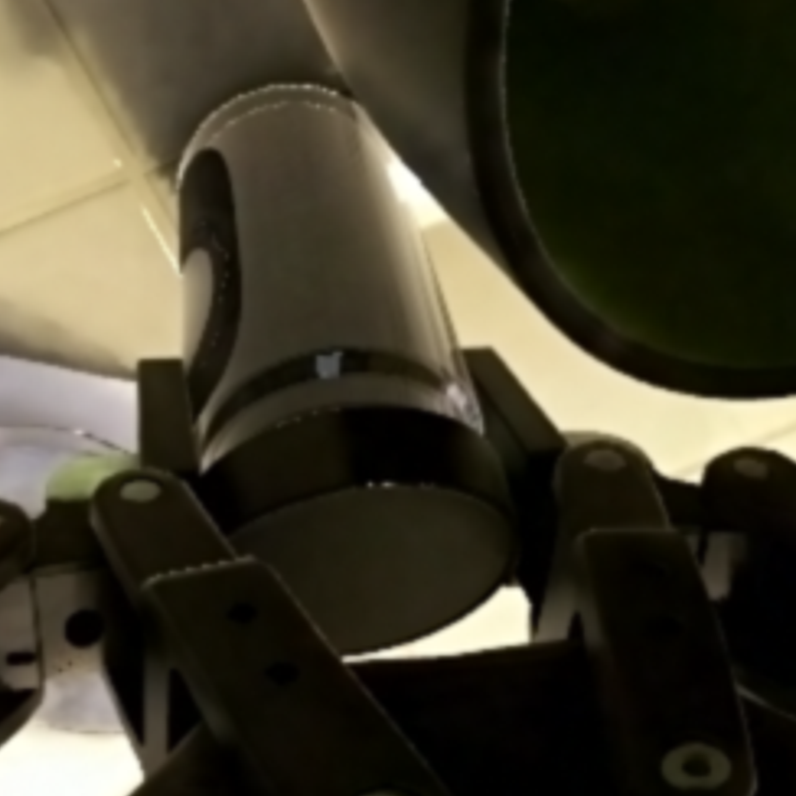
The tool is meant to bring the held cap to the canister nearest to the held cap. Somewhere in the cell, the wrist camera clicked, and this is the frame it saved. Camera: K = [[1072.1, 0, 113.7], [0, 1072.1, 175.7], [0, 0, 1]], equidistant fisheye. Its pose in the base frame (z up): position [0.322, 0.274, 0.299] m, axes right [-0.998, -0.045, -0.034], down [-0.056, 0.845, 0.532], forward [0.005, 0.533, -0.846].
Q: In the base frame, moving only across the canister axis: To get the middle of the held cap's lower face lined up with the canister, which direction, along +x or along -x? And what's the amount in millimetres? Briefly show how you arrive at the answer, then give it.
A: Move right ≈ 0.2 mm, along [-0.96, -0.29, 0.00]
Move farther from the camera ≈ 0.0 mm, along [-0.29, 0.96, 0.00]
x: 0.2 × -0.96 + 0.0 × -0.29 = -0.2 mm
Answer: 0.2 mm -x

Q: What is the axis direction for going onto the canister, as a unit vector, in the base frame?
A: [0.00, 0.00, -1.00]

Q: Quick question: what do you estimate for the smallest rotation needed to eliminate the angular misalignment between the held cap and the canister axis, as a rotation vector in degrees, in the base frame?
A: [5, 2, 0]

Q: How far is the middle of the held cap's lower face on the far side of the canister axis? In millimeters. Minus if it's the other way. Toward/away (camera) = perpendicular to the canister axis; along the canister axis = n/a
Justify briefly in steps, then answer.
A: Leading end at (343, 510), canister at (338, 473)
Gap along the axis ≈ 6.9 mm
Pushed straight on, it lands at (337, 473)
Its miss has a component of 0.2 px farther from the camera
Scale that way ≈ 4.59 px/mm
Offset = 0.2 / 4.59 = 0.0 mm
Answer: 0.0

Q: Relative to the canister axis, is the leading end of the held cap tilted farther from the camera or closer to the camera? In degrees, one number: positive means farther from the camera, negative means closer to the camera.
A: -5
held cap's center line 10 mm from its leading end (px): (354, 571)
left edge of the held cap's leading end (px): (183, 537)
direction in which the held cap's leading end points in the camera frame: [0.00, -0.60, 0.80]
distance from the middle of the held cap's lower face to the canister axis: 0.2 mm
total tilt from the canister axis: 5°
